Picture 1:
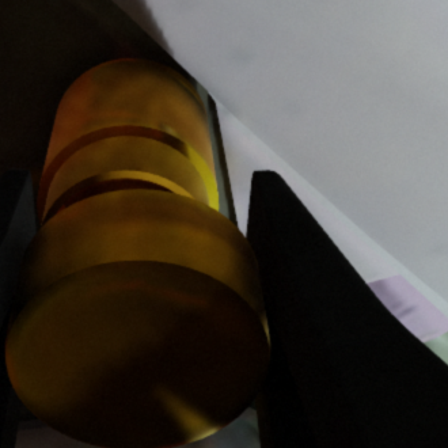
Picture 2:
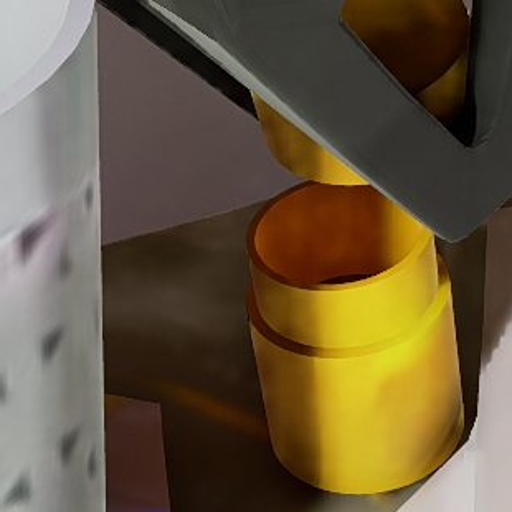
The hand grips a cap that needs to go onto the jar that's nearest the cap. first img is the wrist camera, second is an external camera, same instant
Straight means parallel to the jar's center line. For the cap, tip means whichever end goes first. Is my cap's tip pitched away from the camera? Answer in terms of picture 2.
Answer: Yes.
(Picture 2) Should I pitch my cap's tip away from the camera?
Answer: No.
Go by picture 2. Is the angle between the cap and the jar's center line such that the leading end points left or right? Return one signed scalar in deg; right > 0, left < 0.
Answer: +6
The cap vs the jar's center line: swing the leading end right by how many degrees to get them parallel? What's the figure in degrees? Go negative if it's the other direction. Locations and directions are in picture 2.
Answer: -6
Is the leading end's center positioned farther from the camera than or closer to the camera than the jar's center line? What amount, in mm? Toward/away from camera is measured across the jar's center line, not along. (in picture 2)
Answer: 2.2 mm farther
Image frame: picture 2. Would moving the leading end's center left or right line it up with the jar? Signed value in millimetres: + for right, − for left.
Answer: -6.6
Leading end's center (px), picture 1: [139, 286]
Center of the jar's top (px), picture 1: [126, 247]
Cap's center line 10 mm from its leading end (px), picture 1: [138, 355]
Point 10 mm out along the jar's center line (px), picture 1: [124, 295]
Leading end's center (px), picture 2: [373, 108]
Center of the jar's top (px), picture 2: [338, 230]
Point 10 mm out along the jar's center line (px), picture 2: [329, 169]
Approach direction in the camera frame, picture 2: [0.15, 0.76, 0.63]
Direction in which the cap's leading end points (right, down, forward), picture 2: [0.25, 0.70, 0.67]
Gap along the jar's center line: 16.8 mm
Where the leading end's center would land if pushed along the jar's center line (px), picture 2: [387, 213]
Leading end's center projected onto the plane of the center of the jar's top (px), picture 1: [141, 206]
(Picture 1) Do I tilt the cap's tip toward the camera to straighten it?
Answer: No.
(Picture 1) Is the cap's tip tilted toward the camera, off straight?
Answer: Yes.
